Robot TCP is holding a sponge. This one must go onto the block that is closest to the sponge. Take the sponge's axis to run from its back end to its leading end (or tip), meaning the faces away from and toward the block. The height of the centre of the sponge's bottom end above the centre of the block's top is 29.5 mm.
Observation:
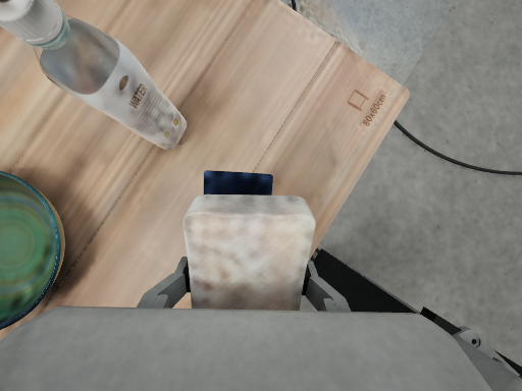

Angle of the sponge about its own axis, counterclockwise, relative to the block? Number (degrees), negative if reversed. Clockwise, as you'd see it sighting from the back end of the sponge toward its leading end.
0
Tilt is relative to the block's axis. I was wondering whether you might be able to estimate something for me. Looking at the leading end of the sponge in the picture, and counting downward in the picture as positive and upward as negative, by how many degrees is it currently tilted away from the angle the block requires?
-26°
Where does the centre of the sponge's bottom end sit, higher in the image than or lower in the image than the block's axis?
lower
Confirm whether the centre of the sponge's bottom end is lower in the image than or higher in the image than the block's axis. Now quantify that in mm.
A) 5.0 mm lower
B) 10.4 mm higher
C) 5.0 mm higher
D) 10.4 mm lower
D
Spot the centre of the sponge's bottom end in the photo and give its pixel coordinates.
[247, 264]
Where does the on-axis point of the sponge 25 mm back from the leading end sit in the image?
[246, 291]
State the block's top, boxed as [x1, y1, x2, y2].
[198, 170, 273, 314]
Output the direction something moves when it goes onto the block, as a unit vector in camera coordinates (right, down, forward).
[-0.06, 0.02, 1.00]
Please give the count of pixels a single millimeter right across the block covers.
1.1
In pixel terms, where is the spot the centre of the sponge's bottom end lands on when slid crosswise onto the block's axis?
[234, 250]
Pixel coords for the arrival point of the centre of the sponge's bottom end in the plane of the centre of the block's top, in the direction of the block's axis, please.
[247, 253]
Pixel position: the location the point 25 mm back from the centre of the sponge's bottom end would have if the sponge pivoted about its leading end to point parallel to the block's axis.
[247, 276]
